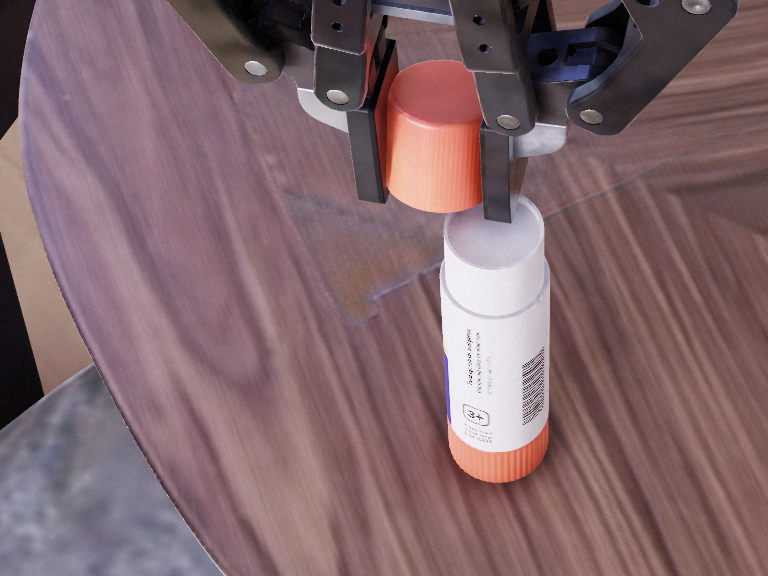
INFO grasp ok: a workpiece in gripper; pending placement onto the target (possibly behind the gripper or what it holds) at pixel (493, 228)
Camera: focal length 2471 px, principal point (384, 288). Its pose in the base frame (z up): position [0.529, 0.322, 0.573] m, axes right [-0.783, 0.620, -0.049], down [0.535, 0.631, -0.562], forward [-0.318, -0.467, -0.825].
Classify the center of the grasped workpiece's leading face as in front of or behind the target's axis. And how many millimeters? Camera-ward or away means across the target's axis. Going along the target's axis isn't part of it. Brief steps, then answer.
Bottom at (440, 177), target at (493, 228)
Gap along the axis ≈ 3.8 mm
Pushed straight on, it lands at (440, 187)
Its miss has a component of 43.5 px away from the viewer
Scale that way ≈ 3.41 px/mm
Offset = 43.5 / 3.41 = 12.8 mm
So: behind, 12.8 mm
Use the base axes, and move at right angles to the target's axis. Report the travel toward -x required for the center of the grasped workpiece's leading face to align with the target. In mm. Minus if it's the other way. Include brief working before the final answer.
Move to the right ≈ 12.2 mm, along [-0.79, 0.61, 0.00]
Move away from the viewer ≈ -12.8 mm, along [-0.61, -0.79, 0.00]
x: 12.2 × -0.79 + -12.8 × -0.61 = -1.8 mm
So: 1.8
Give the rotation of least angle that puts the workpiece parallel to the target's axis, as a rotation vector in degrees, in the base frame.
[-9, 12, 0]
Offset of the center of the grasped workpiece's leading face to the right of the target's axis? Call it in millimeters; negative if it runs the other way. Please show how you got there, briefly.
Bottom at (440, 177), target at (493, 228)
Gap along the axis ≈ 3.8 mm
Pushed straight on, it lands at (440, 187)
Its miss has a component of 51.3 px to the left
Scale that way ≈ 4.22 px/mm
Offset = 51.3 / 4.22 = 12.2 mm
So: -12.2
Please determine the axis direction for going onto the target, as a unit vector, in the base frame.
[0.00, 0.00, -1.00]
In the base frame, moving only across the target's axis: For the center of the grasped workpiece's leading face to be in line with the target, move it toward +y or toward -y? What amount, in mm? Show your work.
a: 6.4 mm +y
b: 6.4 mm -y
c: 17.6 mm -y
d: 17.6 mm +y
Move to the right ≈ 12.2 mm, along [-0.79, 0.61, 0.00]
Move away from the viewer ≈ -12.8 mm, along [-0.61, -0.79, 0.00]
y: 12.2 × 0.61 + -12.8 × -0.79 = 17.6 mm
So: d
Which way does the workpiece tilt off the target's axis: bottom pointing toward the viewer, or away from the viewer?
toward
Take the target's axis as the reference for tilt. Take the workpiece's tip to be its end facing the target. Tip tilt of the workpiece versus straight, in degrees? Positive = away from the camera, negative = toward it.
-15°
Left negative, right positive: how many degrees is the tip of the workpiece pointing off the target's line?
-4°
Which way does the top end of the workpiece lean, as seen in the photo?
Right
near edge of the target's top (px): (495, 270)
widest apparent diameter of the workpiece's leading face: 113 px
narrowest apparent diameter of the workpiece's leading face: 70 px
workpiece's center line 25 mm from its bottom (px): (444, 92)
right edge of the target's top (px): (544, 226)
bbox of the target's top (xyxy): [443, 188, 544, 269]
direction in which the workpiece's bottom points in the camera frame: [-0.02, 0.75, 0.66]
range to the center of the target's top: 58.3 cm
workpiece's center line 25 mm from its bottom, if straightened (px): (437, 112)
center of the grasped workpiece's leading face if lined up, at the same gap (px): (493, 219)
